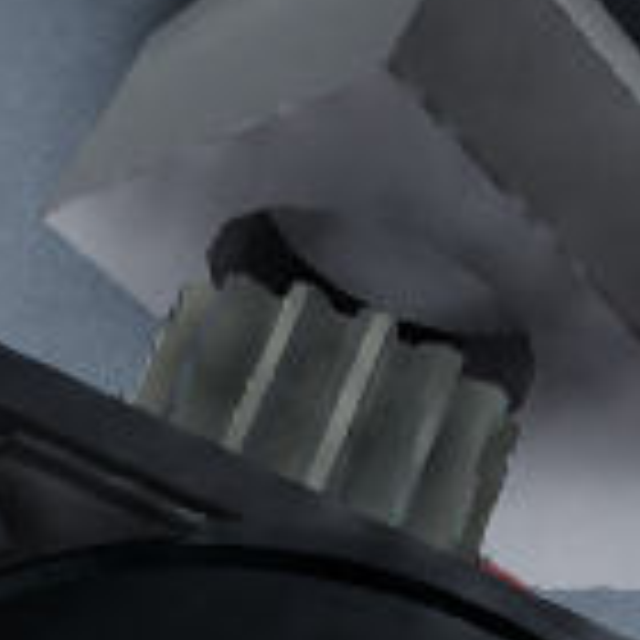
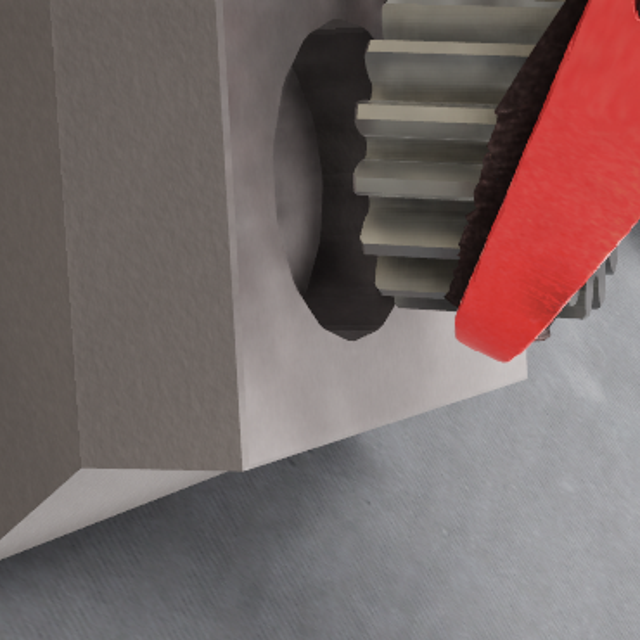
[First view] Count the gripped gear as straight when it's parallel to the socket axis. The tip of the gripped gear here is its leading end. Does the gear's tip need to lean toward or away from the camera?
It needs to lean away from the camera.

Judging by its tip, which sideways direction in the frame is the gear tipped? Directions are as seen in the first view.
Left

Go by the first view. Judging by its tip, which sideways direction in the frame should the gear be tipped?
Right

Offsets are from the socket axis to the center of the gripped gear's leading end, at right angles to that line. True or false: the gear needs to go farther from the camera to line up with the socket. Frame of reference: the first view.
True

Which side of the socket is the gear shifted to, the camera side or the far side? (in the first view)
The camera side, 5.0 mm.
